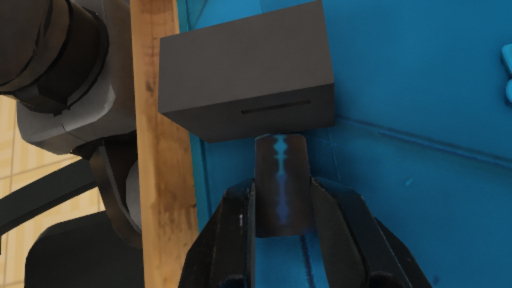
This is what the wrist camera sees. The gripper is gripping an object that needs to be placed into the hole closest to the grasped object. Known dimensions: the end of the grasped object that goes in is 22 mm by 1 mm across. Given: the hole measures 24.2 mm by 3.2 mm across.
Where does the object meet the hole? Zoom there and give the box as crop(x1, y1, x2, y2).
crop(160, 48, 400, 288)
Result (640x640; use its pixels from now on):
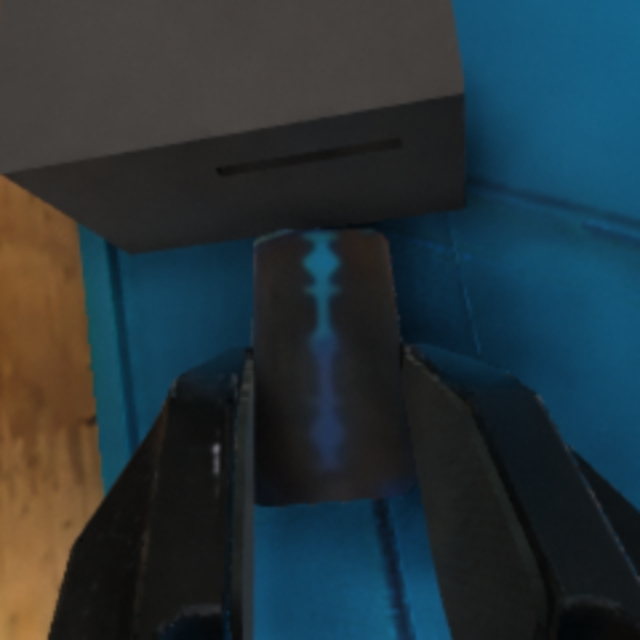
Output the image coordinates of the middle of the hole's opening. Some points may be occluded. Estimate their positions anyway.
(307, 157)
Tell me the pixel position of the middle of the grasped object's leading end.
(320, 229)
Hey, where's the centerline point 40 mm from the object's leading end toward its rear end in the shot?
(330, 498)
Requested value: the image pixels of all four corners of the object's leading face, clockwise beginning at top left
(257, 228), (384, 227), (383, 230), (257, 231)
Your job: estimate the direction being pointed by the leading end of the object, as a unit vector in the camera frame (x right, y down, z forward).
[0.00, -0.91, 0.42]
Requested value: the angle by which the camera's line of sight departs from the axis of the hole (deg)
67°
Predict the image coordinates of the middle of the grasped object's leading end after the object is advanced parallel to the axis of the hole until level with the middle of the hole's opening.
(319, 210)
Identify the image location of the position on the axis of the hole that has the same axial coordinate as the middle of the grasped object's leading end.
(309, 180)
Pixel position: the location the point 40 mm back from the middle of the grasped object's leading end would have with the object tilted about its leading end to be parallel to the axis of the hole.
(345, 500)
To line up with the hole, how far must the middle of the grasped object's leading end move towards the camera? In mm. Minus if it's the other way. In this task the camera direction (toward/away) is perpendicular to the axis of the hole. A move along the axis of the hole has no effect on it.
21
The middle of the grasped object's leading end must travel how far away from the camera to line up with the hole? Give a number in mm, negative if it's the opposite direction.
-21
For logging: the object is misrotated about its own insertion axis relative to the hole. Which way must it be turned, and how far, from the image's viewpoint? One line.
counterclockwise 14 degrees
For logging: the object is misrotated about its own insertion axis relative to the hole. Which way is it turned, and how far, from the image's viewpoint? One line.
clockwise 14 degrees
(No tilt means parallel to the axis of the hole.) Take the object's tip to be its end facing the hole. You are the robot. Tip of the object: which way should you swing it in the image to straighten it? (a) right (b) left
b
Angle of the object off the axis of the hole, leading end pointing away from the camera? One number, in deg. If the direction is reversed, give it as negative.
9
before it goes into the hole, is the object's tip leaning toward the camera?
no
